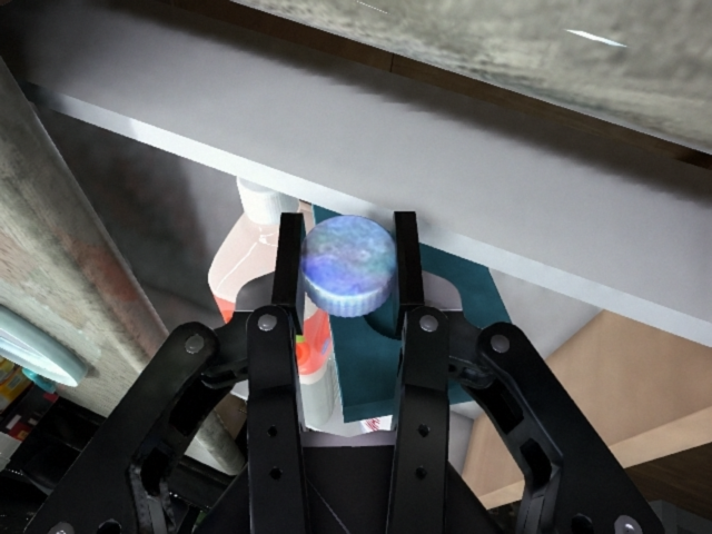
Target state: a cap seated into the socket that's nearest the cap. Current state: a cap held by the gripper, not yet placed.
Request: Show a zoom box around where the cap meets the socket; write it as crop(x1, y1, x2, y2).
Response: crop(180, 170, 480, 470)
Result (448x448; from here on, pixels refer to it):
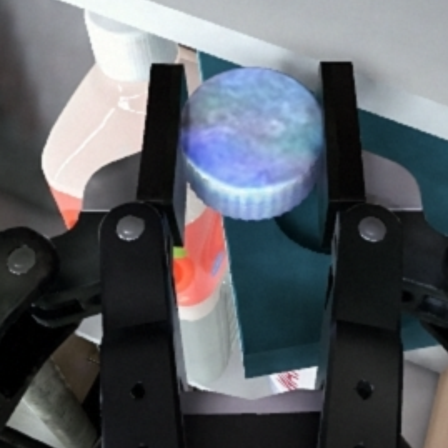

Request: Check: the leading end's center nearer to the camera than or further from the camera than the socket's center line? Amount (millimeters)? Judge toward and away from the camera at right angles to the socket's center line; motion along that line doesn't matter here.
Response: nearer, 5.3 mm

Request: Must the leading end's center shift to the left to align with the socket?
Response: no

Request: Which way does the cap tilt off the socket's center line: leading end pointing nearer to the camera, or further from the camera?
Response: further

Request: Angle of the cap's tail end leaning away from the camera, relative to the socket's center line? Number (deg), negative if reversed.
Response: -7
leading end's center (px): (252, 156)
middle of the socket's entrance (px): (332, 197)
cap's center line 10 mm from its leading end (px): (252, 134)
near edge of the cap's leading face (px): (245, 221)
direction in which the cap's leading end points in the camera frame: [-0.01, 0.50, 0.87]
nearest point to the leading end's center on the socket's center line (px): (340, 143)
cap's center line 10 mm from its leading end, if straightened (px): (251, 130)
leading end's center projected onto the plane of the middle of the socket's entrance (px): (254, 209)
